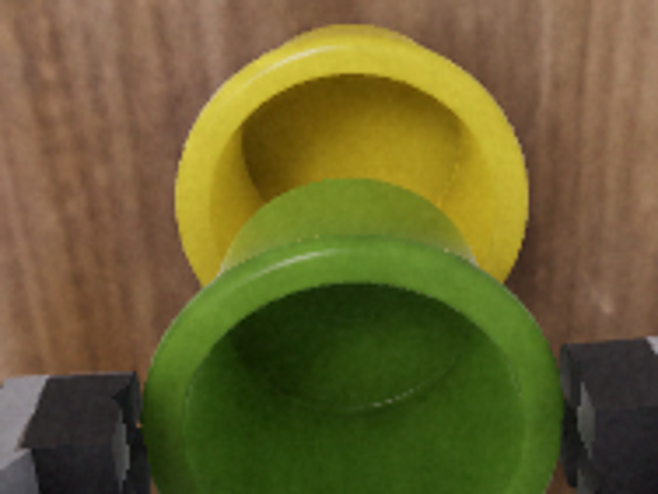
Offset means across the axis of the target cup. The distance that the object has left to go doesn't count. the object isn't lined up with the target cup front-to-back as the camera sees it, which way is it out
back, away from the camera
